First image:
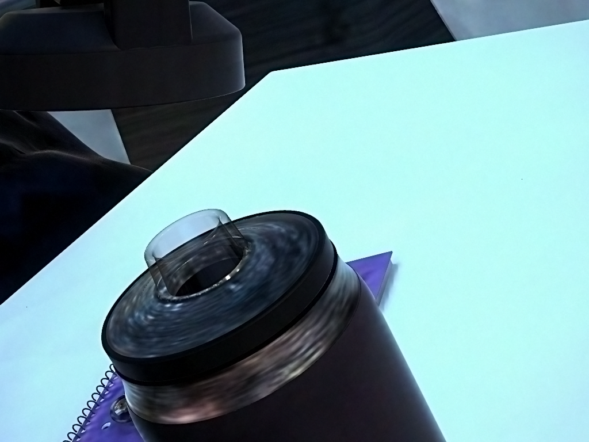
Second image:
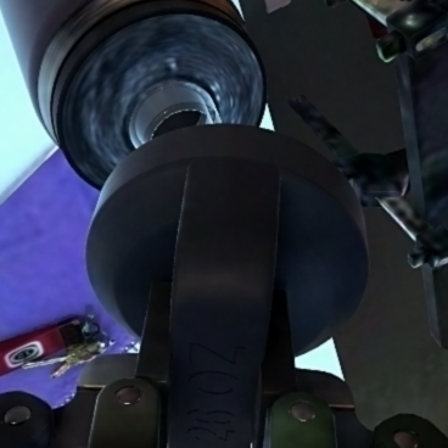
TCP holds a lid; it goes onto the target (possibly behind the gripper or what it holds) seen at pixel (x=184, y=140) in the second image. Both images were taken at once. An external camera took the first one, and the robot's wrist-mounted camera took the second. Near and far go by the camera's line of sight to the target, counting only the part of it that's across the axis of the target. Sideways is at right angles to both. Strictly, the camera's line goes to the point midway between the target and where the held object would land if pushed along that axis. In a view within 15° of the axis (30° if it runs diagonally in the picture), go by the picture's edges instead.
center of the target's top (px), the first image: [184, 233]

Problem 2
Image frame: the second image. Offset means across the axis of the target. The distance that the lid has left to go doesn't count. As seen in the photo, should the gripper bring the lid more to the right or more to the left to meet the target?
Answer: It should bring it more to the right.

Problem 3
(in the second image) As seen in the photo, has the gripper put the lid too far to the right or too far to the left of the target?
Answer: It has put it too far to the left.
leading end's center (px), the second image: [229, 237]
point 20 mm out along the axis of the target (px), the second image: [205, 175]
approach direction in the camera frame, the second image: [-0.37, -0.60, 0.71]
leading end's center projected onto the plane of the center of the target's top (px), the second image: [176, 146]

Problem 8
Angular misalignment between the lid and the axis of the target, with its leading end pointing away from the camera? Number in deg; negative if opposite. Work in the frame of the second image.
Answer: 12.0

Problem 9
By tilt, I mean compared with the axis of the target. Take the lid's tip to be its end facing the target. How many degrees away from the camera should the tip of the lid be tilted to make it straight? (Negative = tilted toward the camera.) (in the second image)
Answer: -12.0°
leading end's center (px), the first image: [113, 93]
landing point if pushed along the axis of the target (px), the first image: [189, 227]

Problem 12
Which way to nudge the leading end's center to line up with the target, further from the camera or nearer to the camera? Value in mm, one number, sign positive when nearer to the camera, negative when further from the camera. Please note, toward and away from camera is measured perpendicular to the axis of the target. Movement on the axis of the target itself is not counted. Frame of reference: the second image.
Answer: 0
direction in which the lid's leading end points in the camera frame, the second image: [0.07, -0.62, 0.78]
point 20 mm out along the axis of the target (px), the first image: [153, 178]

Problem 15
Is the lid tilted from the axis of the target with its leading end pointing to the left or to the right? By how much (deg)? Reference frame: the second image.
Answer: right, 22.6 degrees

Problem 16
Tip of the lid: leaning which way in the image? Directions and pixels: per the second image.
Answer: Right
